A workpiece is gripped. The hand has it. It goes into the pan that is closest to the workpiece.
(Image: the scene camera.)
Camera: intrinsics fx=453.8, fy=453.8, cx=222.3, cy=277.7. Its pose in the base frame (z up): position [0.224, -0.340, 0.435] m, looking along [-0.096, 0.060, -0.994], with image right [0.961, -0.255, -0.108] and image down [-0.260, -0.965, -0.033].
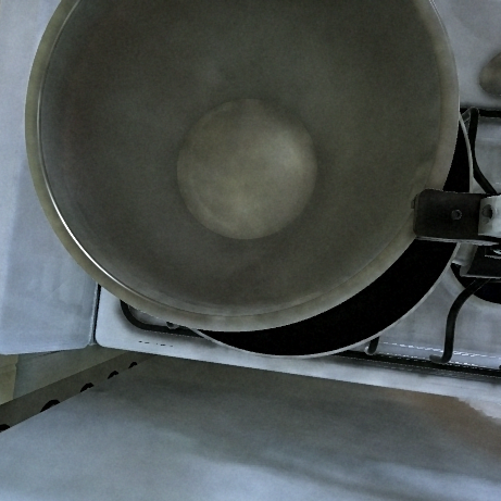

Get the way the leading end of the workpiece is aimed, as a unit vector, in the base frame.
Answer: [0.02, 0.02, -1.00]
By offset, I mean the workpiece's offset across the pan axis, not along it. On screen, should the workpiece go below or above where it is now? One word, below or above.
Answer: below
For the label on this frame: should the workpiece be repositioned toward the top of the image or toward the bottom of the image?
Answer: Bottom
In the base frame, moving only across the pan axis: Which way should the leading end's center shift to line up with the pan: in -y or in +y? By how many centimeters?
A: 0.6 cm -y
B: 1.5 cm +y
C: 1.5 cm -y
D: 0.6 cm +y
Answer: C
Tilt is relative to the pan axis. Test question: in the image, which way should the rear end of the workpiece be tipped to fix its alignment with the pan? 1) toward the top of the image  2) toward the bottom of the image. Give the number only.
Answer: 1
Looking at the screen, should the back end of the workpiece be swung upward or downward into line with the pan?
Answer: upward
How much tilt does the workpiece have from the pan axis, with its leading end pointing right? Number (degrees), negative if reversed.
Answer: +1
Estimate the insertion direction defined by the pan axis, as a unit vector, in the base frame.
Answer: [0.00, 0.00, -1.00]
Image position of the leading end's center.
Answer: (245, 169)
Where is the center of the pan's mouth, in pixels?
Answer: (286, 180)
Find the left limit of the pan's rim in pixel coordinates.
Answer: (117, 185)
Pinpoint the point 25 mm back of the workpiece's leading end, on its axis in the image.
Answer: (243, 160)
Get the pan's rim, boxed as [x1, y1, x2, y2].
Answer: [117, 10, 469, 355]
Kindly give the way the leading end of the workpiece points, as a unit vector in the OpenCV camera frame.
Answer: [0.12, 0.01, 0.99]
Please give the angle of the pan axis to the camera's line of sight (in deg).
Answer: 14°
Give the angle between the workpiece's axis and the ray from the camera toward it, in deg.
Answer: 14°
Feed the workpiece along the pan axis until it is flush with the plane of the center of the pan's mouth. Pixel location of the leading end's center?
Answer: (246, 171)
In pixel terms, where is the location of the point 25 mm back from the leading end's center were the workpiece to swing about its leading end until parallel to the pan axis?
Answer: (243, 159)
